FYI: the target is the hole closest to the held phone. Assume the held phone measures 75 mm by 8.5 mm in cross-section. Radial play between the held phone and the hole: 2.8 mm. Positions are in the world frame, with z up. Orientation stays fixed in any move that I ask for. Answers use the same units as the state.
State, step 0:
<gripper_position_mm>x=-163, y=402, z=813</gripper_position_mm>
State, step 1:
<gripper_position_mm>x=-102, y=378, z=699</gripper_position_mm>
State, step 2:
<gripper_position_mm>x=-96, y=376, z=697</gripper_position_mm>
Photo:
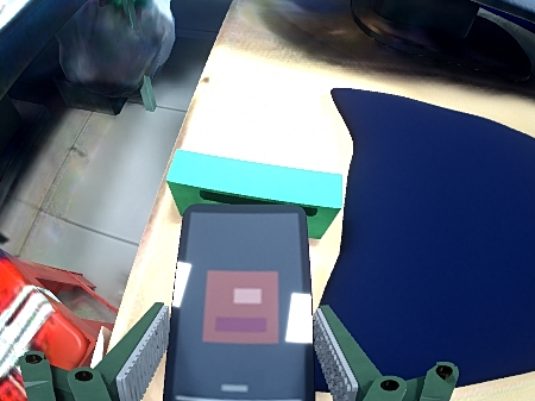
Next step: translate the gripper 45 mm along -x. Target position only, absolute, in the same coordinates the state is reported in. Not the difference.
x=-141, y=376, z=697
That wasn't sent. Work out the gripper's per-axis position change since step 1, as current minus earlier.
x=6, y=-2, z=-2
